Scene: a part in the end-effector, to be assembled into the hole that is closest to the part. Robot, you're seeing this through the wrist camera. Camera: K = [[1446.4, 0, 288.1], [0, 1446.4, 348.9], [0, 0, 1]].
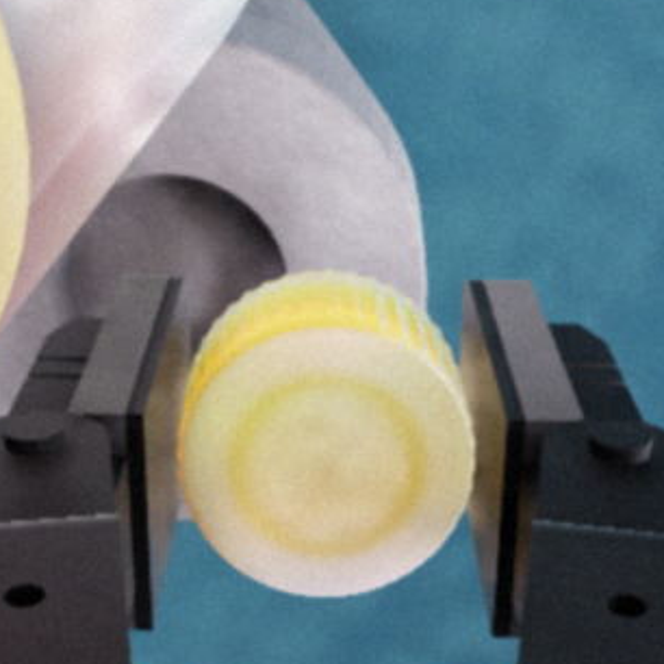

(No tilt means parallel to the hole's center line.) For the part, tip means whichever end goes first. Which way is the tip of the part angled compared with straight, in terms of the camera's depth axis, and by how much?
Away from the camera, 4°
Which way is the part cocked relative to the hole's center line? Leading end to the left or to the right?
Left
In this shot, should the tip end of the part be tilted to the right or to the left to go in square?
It should be tilted to the right.
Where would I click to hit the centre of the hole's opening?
(169, 291)
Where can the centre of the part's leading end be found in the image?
(323, 401)
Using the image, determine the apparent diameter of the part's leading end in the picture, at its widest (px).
274 px
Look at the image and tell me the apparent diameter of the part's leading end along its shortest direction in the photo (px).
258 px
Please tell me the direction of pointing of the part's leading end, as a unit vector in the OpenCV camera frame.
[0.00, -0.29, 0.96]
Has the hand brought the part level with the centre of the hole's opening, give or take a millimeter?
No
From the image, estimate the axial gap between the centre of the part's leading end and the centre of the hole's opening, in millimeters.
30 mm
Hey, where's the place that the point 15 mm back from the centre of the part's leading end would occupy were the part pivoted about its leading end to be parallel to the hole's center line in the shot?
(318, 455)
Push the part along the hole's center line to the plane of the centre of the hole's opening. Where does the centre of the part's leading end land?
(331, 318)
